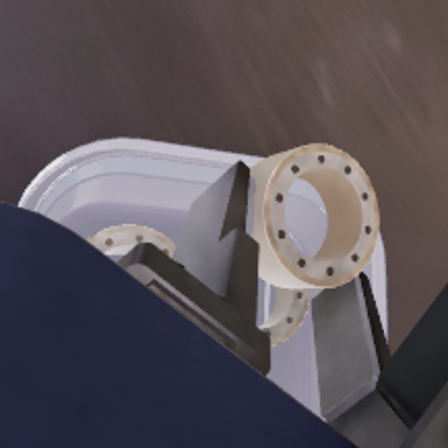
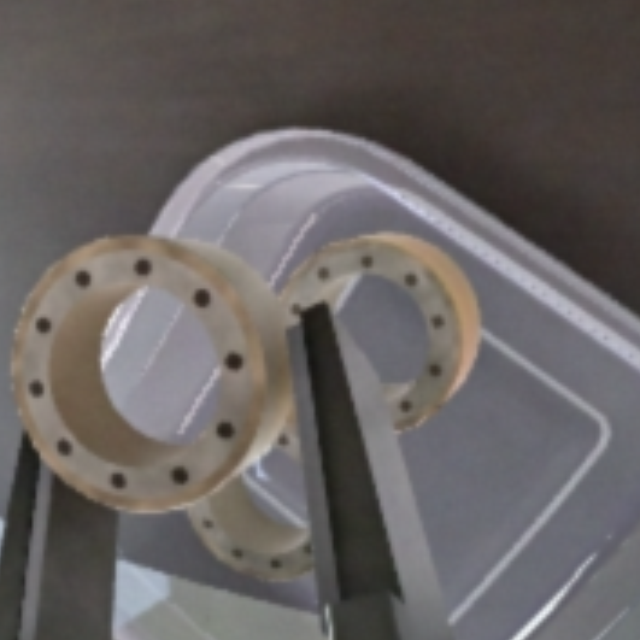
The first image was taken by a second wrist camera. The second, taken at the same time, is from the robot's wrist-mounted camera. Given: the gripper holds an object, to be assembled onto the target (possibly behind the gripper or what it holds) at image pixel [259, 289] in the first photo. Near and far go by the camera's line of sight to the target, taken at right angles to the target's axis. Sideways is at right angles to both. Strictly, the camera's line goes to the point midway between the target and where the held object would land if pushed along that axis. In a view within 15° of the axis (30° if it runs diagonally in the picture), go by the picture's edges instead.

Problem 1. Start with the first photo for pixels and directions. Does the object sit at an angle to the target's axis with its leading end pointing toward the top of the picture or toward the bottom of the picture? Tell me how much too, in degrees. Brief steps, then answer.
Leading end at (291, 220)
10 mm back along its center line: (309, 217)
If it were straight, that would be at (304, 213)
The difference has a component of 5.6 px toward the bottom of the picture
At about 3.43 px/mm, that's 5.6 / 3.43 = 1.6 mm
Its tail end leans asin(1.6 / 10) = 9° that way, so its leading end points toward the top of the picture
So: up, 9 degrees
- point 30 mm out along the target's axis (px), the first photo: (291, 279)
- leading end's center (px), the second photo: (175, 363)
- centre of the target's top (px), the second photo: (364, 339)
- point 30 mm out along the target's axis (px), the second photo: (306, 370)
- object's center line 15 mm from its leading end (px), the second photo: (138, 374)
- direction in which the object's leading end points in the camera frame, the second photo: [0.32, 0.09, 0.94]
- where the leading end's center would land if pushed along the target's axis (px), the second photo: (288, 321)
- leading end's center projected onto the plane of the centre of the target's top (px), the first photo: (243, 245)
